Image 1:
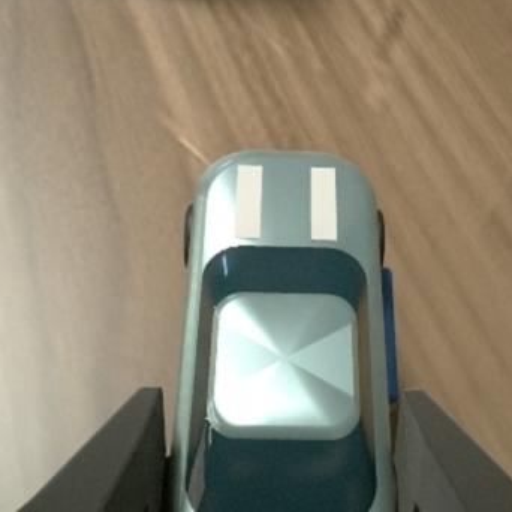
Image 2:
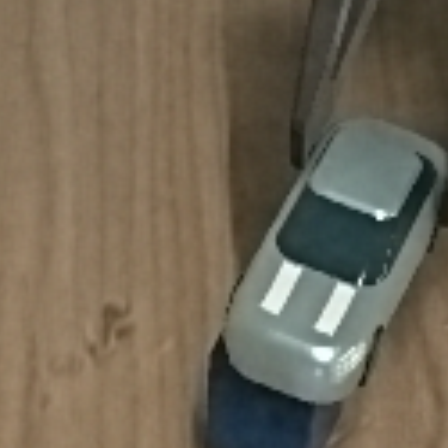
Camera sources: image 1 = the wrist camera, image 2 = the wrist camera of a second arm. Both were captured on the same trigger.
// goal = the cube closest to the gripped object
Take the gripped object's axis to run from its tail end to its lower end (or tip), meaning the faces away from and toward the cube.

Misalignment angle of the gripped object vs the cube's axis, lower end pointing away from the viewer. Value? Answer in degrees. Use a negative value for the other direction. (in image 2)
+2

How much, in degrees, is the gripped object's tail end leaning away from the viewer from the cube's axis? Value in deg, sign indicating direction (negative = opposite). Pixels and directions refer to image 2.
-2
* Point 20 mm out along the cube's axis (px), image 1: (346, 265)

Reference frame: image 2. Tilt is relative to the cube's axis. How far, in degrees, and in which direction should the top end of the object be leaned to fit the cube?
6° to the left

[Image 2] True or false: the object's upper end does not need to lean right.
true

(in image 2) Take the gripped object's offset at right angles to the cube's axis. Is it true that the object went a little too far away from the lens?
Yes

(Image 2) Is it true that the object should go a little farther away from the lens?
No
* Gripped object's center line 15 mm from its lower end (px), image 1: (284, 329)
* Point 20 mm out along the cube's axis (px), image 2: (291, 232)
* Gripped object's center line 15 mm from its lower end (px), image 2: (349, 218)
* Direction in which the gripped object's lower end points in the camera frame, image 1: [-0.06, 0.58, 0.82]
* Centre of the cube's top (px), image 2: (282, 328)
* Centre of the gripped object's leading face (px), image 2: (333, 289)
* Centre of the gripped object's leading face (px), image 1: (281, 371)
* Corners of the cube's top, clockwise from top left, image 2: (249, 274), (359, 304), (317, 385), (205, 353)
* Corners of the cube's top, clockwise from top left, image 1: (250, 252), (393, 263), (403, 402), (244, 392)
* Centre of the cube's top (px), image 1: (323, 324)
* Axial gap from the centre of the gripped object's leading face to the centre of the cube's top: 3.5 mm
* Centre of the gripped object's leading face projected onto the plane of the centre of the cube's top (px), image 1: (278, 380)
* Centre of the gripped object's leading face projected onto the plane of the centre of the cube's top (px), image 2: (331, 305)

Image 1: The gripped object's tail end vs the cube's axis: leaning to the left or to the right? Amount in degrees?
6° left

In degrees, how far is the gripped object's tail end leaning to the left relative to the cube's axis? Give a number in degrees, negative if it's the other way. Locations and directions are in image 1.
+6
